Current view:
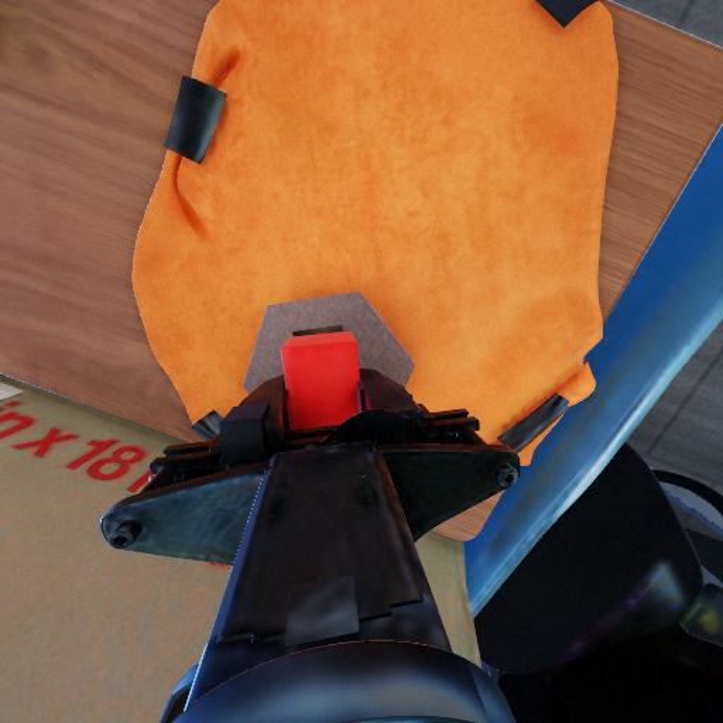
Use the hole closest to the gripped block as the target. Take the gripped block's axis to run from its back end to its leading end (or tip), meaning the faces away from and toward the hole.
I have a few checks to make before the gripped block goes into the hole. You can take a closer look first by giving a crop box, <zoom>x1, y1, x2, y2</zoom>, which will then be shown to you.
<zoom>220, 250, 460, 490</zoom>
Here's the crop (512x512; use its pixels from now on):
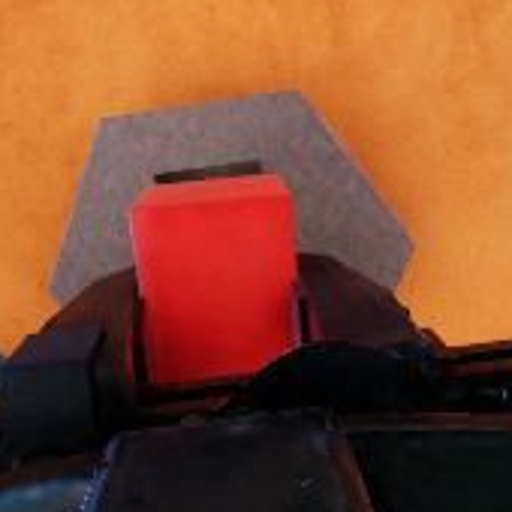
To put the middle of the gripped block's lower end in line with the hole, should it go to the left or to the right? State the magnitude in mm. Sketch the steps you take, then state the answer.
Leading end at (227, 300), hole at (224, 270)
Gap along the axis ≈ 25.8 mm
Pushed straight in, it lands at (245, 269)
Its miss has a component of 20.4 px to the right
Scale that way ≈ 3.54 px/mm
Offset = 20.4 / 3.54 = 5.8 mm
Answer: Left, 5.8 mm
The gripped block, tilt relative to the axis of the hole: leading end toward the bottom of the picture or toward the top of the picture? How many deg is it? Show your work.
Leading end at (227, 300)
20 mm back along its center line: (227, 333)
If it were straight, that would be at (209, 333)
The difference has a component of 0.3 px toward the bottom of the picture
At about 4.59 px/mm, that's 0.3 / 4.59 = 0.1 mm
Its back end leans asin(0.1 / 20) = 0° that way
Answer: 0°
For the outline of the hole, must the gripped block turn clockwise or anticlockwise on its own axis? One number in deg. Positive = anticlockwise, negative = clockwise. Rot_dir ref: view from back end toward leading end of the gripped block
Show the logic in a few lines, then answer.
Across its leading end, its midline runs from (165, 307) to (288, 293)
Matched to the hole, that would run from (166, 311) to (288, 289)
So it's rolled about 4° clockwise
Answer: +4
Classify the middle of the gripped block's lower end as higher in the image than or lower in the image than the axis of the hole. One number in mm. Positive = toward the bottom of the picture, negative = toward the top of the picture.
-0.5
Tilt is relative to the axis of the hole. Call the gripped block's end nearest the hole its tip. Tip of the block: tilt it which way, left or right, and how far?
11° to the right
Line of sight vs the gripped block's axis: 20°
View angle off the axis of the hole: 20°
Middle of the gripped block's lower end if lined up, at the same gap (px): (203, 301)
